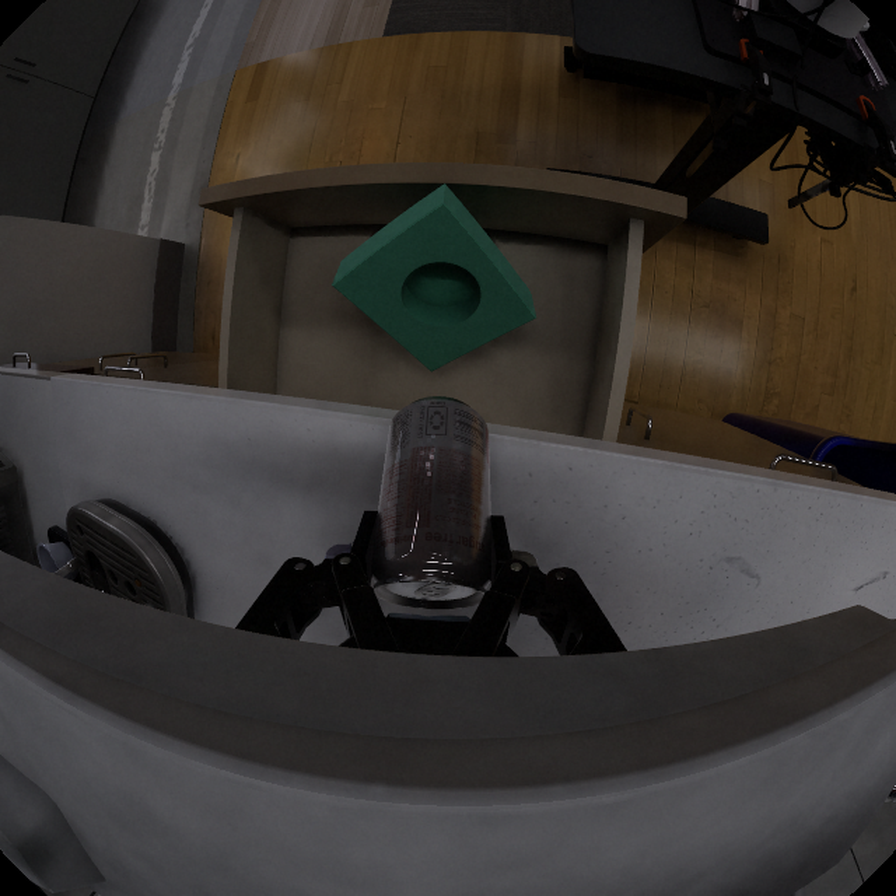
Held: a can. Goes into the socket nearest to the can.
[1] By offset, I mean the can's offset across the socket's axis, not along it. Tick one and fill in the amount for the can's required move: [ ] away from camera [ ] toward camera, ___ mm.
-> Toward camera, 15.1 mm
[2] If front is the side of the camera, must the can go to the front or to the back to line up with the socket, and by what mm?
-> To the front, 15.1 mm.
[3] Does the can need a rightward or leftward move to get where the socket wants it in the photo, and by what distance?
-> Leftward, 2.9 mm
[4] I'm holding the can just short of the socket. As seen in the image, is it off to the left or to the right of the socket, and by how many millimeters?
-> To the right, 2.9 mm
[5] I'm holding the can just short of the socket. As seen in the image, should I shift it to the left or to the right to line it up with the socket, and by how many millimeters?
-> To the left, 2.9 mm
